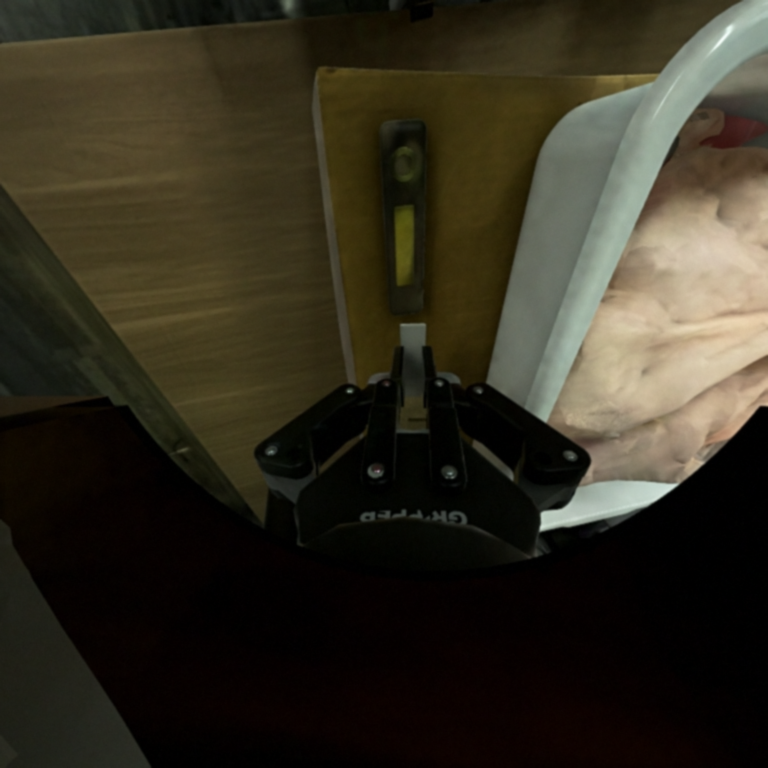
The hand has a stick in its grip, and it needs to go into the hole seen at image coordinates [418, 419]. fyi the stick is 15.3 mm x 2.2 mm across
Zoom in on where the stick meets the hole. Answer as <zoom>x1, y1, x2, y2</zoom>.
<zoom>380, 320, 490, 430</zoom>
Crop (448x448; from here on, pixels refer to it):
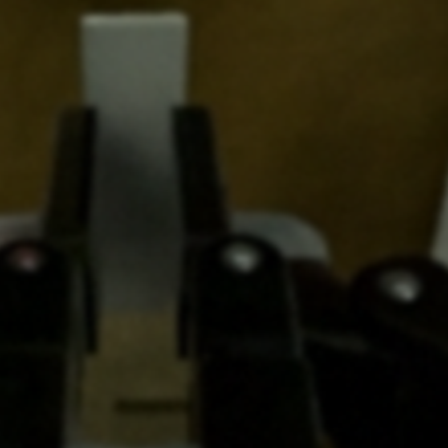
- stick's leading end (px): (135, 310)
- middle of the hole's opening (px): (157, 406)
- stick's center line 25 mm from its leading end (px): (135, 191)
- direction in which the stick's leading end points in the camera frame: [0.06, 0.80, 0.60]
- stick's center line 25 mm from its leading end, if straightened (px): (136, 196)
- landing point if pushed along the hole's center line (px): (135, 396)
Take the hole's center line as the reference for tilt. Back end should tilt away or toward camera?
toward
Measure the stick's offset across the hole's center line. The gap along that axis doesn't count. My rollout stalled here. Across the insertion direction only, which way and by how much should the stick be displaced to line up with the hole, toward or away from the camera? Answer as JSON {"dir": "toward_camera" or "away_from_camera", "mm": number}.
{"dir": "toward_camera", "mm": 2}
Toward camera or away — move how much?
2 mm toward the camera.
